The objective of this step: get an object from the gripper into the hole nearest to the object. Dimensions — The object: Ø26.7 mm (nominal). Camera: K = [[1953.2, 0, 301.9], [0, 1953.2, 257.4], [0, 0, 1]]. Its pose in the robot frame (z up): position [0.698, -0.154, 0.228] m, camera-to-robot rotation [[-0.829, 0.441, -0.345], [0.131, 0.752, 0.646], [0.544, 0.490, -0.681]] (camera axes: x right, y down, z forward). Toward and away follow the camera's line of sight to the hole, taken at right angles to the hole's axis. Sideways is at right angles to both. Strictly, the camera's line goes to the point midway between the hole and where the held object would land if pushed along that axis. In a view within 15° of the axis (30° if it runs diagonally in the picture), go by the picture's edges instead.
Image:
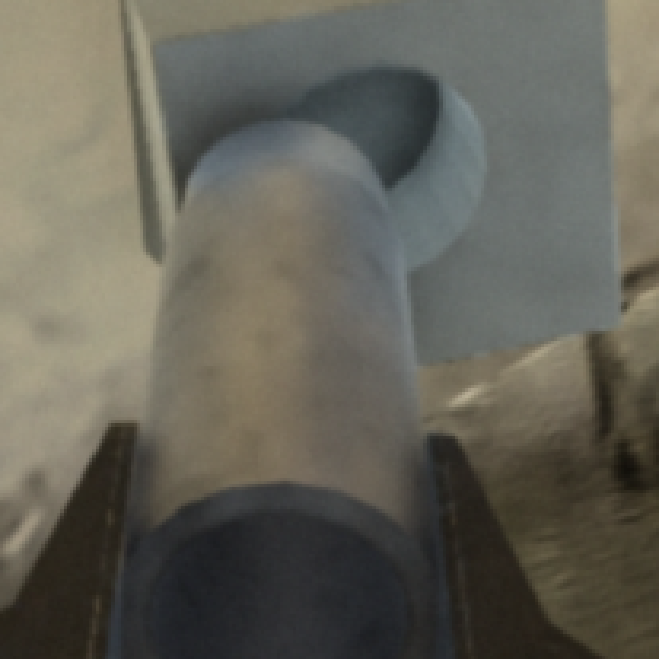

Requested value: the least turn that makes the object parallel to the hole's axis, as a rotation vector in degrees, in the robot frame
[-2, -10, -2]

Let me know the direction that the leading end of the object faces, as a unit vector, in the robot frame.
[-0.50, 0.24, -0.83]

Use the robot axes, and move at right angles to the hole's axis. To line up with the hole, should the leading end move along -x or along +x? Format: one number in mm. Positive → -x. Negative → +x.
10.7

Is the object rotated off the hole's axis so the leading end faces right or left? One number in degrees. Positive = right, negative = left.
10

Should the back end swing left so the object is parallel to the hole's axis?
No

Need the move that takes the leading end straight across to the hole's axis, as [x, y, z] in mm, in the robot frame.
[-10.7, -0.3, 3.9]

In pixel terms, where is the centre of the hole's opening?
(371, 176)

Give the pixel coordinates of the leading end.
(284, 213)

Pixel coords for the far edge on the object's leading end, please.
(325, 297)

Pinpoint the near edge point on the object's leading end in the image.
(242, 126)

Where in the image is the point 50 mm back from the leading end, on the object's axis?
(281, 439)

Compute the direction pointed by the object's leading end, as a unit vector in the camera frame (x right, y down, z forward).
[0.00, -0.45, 0.90]

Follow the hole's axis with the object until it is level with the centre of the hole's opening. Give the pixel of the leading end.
(279, 201)
